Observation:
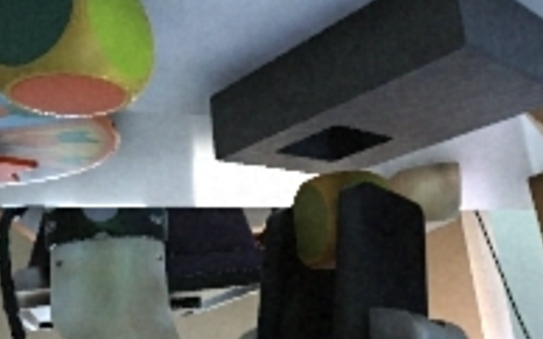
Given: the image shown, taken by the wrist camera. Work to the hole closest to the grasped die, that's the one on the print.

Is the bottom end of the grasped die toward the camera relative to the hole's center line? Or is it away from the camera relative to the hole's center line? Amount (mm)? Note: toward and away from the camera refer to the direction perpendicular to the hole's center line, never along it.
Hard to tell from this view: probably between 6.0 mm toward and 4.0 mm away. A closer look or another angle would help.
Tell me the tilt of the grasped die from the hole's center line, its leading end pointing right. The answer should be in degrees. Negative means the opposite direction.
0.0
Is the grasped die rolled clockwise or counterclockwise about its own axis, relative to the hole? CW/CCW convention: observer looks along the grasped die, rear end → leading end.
Counterclockwise
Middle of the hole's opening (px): [334, 145]
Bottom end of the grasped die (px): [339, 181]
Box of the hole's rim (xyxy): [272, 124, 396, 162]
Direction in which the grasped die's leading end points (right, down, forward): [-0.12, -0.96, 0.26]
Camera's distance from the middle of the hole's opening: 14.0 cm
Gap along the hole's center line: 9.0 mm
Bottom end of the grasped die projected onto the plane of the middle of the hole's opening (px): [334, 144]
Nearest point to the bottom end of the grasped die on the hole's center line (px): [339, 181]
